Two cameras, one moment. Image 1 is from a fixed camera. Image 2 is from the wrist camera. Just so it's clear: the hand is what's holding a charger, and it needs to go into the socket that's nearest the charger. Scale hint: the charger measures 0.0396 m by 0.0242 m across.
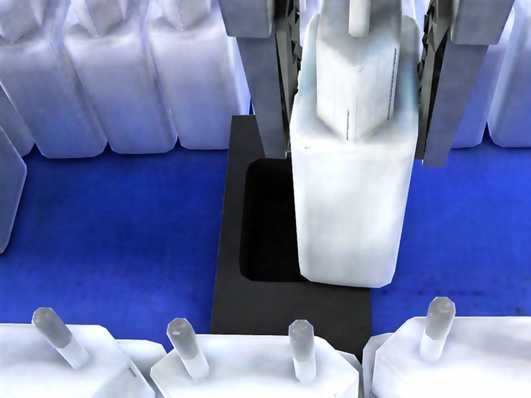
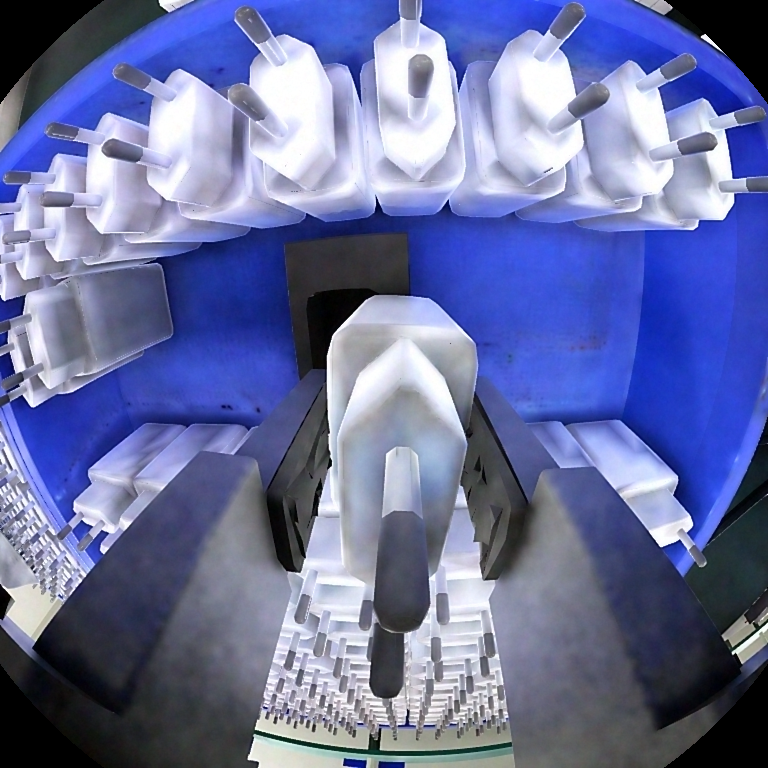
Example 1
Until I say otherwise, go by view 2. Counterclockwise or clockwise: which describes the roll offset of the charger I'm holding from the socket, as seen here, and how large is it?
Clockwise, 6°.

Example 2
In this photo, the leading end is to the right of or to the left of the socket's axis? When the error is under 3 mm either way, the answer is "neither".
right

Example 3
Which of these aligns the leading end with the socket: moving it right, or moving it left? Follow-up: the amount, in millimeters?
16.7 mm left

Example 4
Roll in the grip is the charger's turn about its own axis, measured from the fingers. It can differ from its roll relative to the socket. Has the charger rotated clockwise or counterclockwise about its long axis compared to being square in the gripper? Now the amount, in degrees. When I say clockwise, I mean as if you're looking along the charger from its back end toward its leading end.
1° clockwise

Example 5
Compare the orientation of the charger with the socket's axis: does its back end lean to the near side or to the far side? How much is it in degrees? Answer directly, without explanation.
1° to the near side
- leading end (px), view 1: (350, 221)
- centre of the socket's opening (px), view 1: (287, 215)
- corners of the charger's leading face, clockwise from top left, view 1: (313, 160), (399, 166), (393, 292), (296, 282)
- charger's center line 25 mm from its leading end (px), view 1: (353, 163)
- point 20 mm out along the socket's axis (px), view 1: (282, 172)
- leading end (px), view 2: (398, 356)
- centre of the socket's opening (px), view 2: (346, 349)
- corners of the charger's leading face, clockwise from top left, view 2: (363, 293), (440, 298), (429, 413), (360, 409)
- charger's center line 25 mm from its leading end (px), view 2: (398, 382)
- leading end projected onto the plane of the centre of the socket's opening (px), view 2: (398, 355)
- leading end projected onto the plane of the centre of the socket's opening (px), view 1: (350, 223)
